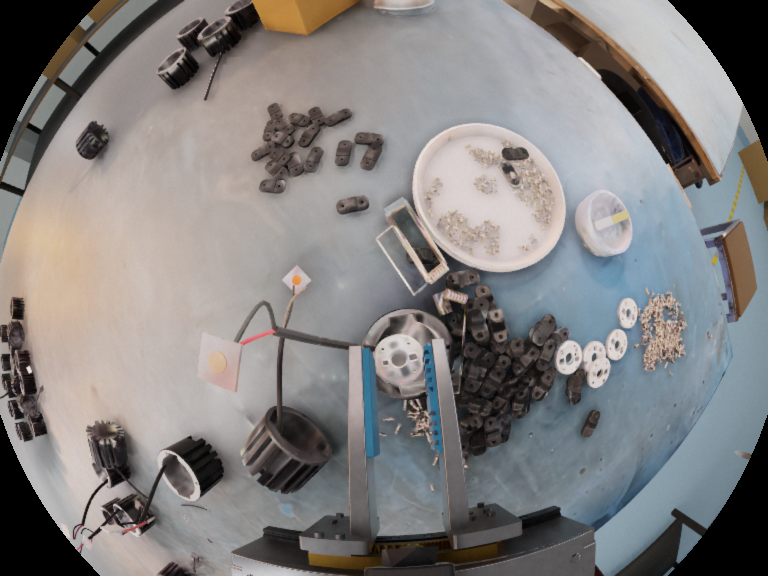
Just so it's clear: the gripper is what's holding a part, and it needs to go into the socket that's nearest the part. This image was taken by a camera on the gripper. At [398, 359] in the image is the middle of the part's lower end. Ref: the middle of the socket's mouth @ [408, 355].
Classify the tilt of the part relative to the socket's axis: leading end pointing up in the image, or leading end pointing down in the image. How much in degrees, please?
Hard to tell from this view: somewhere between 34° up and 1° up. A closer look or another angle would help.
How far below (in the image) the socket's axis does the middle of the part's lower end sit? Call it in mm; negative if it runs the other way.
0.4
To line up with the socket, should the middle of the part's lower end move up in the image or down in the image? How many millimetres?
up, 0.4 mm
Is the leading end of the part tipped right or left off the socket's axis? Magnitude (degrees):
Can't tell exactly from this view: probably between 11° left and 22° right. A closer look or another angle would help.
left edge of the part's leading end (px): [373, 359]
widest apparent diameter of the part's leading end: 52 px
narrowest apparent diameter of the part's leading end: 49 px
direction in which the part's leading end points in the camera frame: [0.05, -0.02, 1.00]
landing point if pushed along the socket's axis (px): [399, 356]
